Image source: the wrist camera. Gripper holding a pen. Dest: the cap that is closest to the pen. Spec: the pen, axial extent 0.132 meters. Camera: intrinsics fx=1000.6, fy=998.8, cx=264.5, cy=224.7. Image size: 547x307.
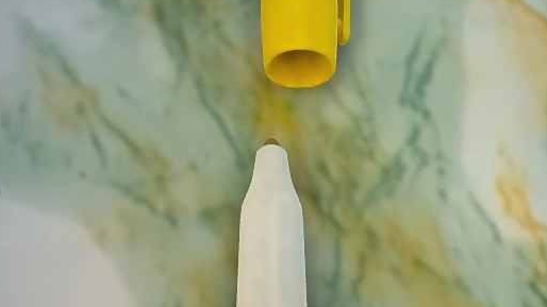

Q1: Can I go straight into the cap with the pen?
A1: No. Swing the pen's rear end 7 degrees away from the camera, pivoting on its leading end. Move the pen 4.1 mm right and 3.7 mm away from the camera. Then slide it straight in.
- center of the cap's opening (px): (300, 69)
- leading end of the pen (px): (271, 139)
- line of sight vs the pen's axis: 52 degrees
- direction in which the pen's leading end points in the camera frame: [0.00, -0.83, 0.55]
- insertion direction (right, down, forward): [0.00, -0.90, 0.44]
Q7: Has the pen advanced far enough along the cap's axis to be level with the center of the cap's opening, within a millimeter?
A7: no
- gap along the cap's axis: 14.2 mm
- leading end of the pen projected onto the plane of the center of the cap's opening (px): (271, 54)
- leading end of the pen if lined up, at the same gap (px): (301, 152)
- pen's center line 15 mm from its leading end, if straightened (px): (271, 237)
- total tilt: 7 degrees
